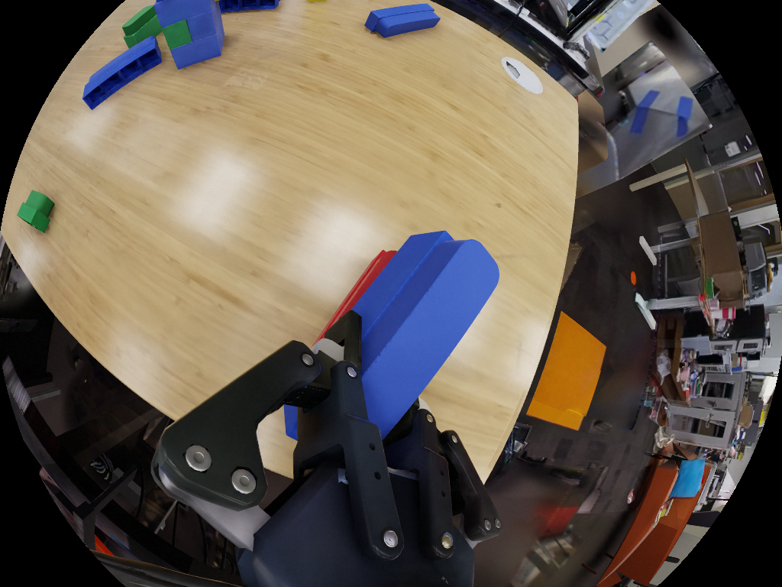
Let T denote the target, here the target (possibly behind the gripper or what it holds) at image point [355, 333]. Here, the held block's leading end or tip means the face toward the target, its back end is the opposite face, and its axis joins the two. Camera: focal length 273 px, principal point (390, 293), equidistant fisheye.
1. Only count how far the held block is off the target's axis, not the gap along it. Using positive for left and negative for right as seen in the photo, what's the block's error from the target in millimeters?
-4 mm
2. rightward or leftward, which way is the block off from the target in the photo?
rightward
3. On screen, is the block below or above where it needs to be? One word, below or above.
above
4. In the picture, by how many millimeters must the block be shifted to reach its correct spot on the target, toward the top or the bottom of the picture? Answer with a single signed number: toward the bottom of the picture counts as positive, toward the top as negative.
+2 mm
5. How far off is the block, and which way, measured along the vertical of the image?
2 mm toward the top
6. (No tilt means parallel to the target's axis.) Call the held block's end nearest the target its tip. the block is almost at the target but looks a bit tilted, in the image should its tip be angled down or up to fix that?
its tip should be angled down.
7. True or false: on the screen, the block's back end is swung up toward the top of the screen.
False
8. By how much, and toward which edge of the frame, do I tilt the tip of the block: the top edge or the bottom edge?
11° toward the bottom edge
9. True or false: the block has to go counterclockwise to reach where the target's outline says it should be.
True.
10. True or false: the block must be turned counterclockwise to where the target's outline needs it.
True
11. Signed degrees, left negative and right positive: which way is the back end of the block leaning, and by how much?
+7°
